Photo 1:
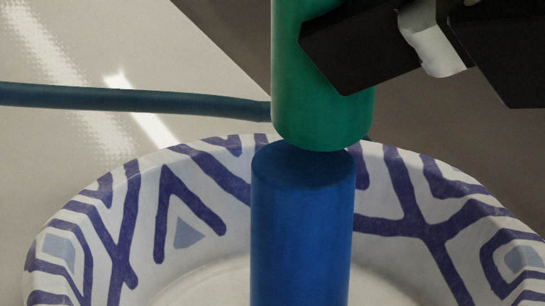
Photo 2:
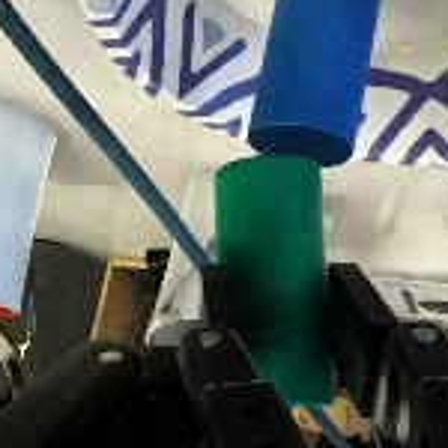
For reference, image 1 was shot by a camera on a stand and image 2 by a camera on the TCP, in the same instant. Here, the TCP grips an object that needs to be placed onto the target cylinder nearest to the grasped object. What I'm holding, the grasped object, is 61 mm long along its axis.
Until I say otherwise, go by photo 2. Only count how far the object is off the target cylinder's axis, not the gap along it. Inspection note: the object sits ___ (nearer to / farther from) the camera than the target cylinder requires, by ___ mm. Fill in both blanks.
Nearer to, 4.6 mm

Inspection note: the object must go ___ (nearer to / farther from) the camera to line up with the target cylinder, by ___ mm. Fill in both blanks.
Farther from, 4.6 mm

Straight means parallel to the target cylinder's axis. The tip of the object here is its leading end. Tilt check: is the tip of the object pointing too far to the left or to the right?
left

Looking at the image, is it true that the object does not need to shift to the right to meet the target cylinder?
No

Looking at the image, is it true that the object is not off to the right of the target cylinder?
Yes

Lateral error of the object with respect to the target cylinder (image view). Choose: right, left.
Left
